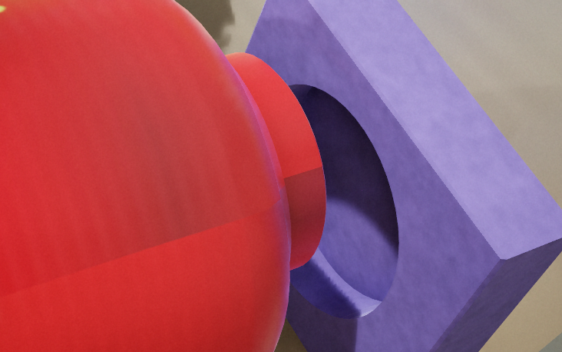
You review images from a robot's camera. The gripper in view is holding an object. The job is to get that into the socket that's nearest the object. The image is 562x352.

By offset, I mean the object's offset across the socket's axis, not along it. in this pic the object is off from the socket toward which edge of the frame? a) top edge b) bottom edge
a
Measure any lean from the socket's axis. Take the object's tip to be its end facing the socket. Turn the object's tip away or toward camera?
away
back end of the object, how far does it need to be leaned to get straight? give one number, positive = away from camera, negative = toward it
-3°
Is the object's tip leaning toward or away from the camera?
It's leaning toward the camera.
